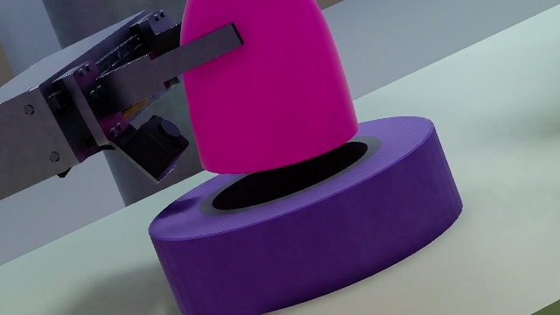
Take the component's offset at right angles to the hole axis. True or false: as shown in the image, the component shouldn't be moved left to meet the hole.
False
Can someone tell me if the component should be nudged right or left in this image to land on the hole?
It should be nudged left.
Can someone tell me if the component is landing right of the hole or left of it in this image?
It's landing right of it.
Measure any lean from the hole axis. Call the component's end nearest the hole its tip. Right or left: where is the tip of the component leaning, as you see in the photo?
left
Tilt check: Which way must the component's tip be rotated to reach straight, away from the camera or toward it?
The tip must be rotated 3° toward the camera.
